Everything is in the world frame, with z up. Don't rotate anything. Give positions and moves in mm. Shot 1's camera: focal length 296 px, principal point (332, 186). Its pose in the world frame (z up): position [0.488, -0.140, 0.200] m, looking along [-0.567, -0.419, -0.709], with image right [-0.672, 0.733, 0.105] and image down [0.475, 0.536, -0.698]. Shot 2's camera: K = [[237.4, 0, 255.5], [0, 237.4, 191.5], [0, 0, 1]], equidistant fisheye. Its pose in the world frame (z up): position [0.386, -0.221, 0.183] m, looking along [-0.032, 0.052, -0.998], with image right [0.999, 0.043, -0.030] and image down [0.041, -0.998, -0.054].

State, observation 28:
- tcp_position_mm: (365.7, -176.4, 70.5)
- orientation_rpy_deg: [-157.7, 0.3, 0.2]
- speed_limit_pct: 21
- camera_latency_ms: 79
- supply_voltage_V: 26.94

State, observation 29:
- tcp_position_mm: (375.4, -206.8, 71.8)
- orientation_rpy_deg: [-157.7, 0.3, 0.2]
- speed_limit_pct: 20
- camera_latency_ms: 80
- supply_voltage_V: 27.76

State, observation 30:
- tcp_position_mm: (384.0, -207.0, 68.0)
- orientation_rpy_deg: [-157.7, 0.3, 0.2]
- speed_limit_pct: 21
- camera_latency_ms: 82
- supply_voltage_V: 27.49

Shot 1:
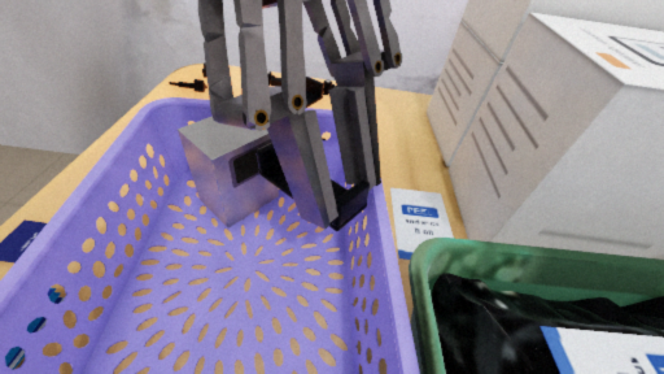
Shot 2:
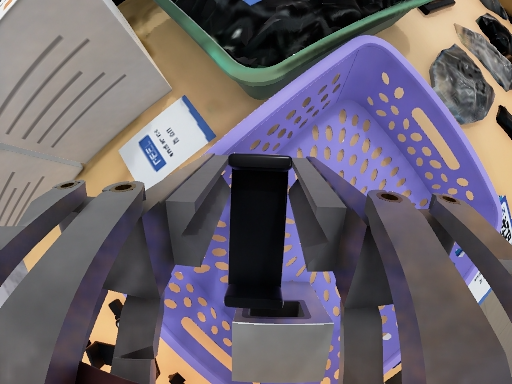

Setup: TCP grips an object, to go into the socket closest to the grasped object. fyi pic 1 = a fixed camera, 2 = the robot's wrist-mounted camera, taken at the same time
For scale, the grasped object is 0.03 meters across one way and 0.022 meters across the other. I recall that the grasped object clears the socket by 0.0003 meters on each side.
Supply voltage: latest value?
27.49 V

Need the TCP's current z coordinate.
68.0
